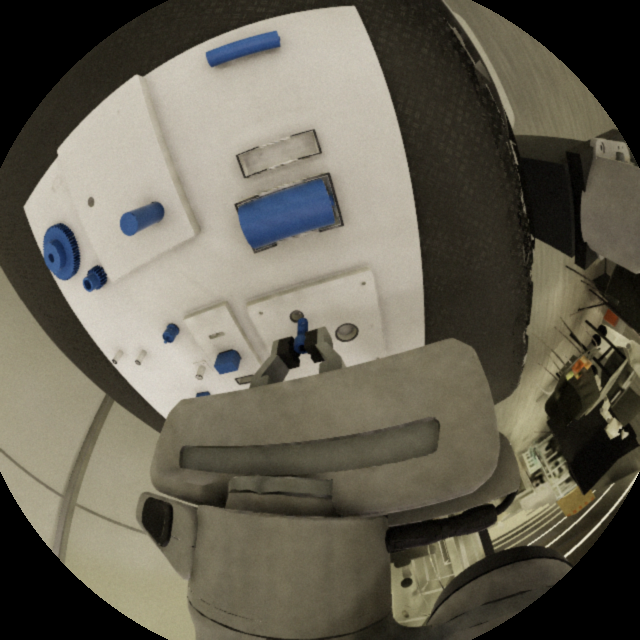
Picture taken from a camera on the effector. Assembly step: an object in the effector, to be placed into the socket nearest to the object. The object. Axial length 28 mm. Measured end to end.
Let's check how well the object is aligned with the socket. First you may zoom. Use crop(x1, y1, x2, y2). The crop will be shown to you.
crop(240, 270, 340, 370)
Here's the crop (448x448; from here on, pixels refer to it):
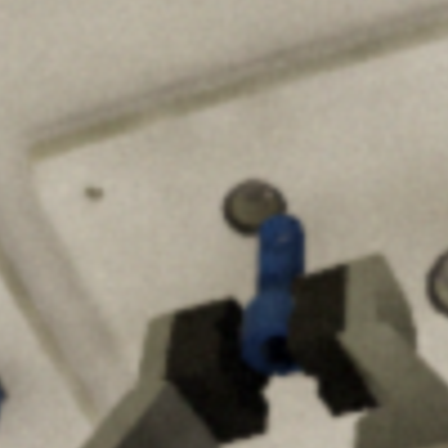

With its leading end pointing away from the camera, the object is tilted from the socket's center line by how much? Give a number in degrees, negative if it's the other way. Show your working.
If it were straight, the object would be seen about 35° from end-on
It's seen about 43° from end-on
Its back end leans 43 - 35 = 8° away from the camera, so its leading end points toward the camera
Answer: -8

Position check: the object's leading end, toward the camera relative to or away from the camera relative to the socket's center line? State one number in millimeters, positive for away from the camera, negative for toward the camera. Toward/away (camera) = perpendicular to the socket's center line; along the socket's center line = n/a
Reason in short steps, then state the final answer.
Leading end at [281, 230], socket at [254, 209]
Gap along the axis ≈ 16.6 mm
Pushed straight in, it lands at [279, 180]
Its miss has a component of 27.9 px toward the camera
Scale that way ≈ 4.4 px/mm
Offset = 27.9 / 4.4 = 6.3 mm
Answer: -6.3

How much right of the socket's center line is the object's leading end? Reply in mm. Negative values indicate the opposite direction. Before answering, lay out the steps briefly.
Leading end at [281, 230], socket at [254, 209]
Gap along the axis ≈ 16.6 mm
Pushed straight in, it lands at [279, 180]
Its miss has a component of 25.4 px right
Scale that way ≈ 5.24 px/mm
Offset = 25.4 / 5.24 = 4.8 mm
Answer: +4.8
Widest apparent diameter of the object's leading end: 46 px
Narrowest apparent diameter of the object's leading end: 33 px
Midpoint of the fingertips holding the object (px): [282, 305]
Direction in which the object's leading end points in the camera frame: [-0.05, -0.68, 0.73]
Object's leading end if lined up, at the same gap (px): [254, 260]
